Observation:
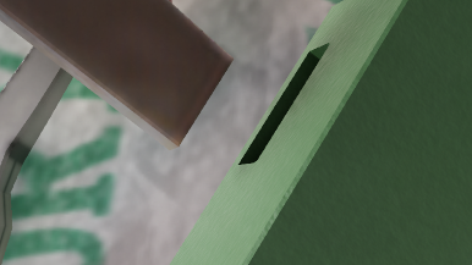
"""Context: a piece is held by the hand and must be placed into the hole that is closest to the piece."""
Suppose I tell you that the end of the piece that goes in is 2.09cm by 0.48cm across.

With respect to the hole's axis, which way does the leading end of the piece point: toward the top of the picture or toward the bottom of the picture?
Down
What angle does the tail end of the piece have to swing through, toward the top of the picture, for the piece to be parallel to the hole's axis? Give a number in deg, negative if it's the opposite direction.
-4
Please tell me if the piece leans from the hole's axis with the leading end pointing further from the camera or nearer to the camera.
Further
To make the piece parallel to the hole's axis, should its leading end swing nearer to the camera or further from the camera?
Nearer
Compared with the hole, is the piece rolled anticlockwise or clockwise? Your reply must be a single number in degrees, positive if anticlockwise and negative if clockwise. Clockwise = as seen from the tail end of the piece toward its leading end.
10
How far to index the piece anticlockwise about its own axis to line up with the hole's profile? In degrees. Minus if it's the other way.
-10
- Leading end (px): x=203, y=104
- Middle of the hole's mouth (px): x=284, y=104
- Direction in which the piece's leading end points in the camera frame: [0.70, 0.58, 0.41]
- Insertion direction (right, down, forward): [0.77, 0.55, 0.33]
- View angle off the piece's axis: 76 degrees
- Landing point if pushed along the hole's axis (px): x=254, y=140
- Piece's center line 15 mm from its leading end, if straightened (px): x=134, y=55
